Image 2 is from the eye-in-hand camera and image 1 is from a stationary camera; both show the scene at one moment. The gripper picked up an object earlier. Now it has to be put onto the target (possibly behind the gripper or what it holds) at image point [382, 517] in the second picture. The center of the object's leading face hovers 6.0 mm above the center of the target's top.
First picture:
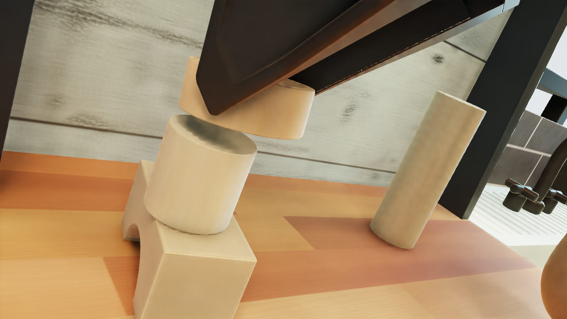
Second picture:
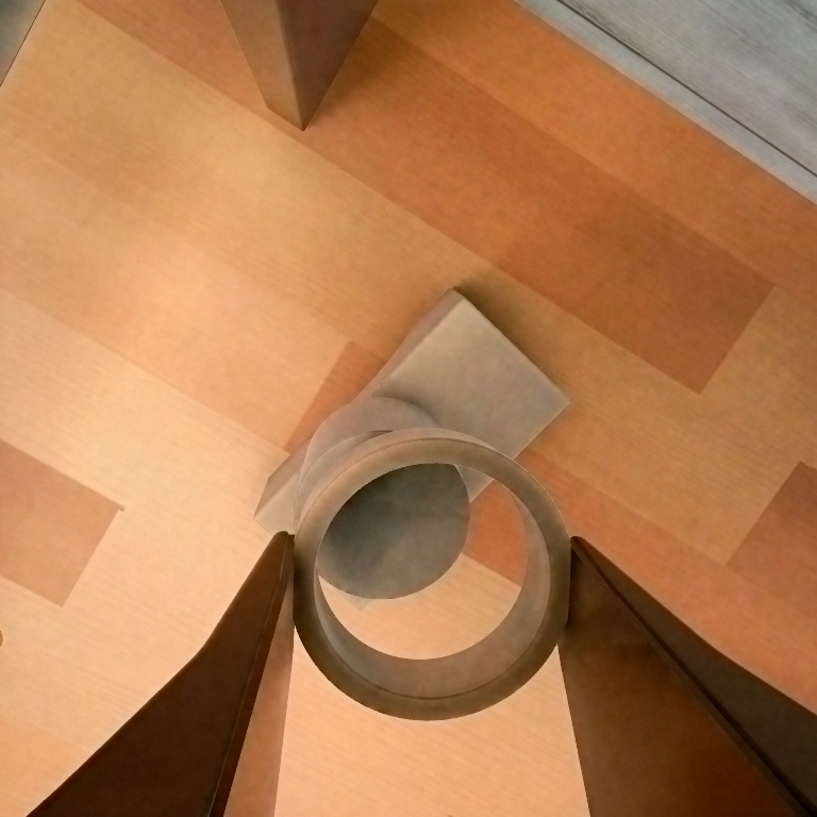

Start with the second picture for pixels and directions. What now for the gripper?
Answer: Swing the object's back end 3° left and 7° away from the camera, pivoting on its leading end. Shift the object 6 mm left and 5 mm towards the camera. Then push it straight on.
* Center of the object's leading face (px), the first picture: [241, 119]
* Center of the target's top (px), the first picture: [214, 133]
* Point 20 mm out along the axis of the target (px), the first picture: [236, 72]
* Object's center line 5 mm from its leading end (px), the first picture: [245, 104]
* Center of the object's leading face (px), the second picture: [423, 555]
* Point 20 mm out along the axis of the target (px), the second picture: [384, 563]
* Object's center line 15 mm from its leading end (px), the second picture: [433, 581]
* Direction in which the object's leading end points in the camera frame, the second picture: [-0.08, -0.07, 0.99]
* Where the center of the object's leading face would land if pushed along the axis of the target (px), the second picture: [420, 541]
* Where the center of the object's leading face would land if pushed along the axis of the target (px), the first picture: [235, 136]
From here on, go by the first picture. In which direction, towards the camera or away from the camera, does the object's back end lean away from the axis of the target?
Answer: Away
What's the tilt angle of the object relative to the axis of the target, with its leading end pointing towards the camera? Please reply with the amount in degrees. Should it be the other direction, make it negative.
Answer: +5
